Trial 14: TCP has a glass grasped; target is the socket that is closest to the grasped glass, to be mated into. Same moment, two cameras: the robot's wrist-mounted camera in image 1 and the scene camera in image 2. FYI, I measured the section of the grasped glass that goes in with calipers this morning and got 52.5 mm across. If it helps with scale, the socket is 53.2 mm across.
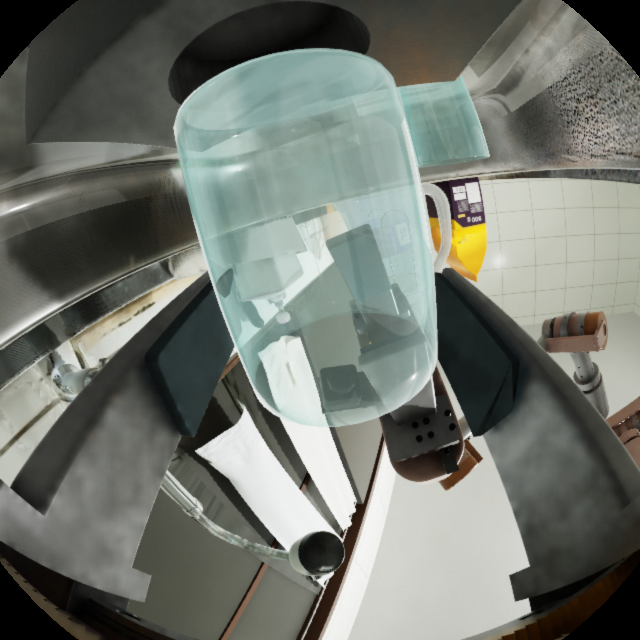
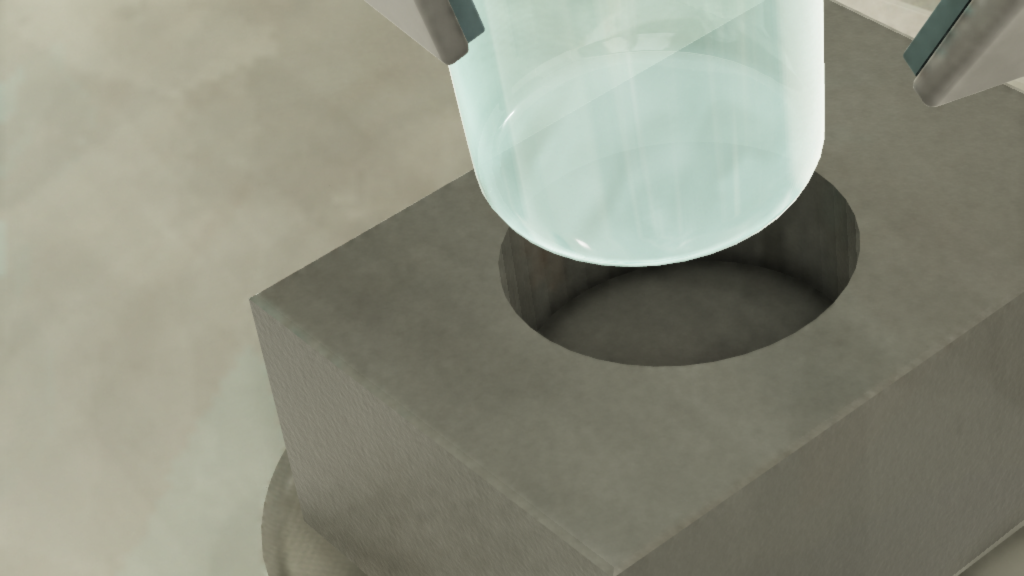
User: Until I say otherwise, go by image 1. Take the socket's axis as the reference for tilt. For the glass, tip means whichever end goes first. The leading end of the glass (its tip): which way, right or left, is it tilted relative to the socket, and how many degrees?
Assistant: Right, 2.9°
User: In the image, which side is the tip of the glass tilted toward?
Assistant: Right
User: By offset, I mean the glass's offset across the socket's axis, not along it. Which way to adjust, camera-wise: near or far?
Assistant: Far.
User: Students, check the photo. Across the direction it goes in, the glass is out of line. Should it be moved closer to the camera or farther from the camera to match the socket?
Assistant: Farther
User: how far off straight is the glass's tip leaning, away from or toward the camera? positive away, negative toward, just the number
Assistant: -4.0°
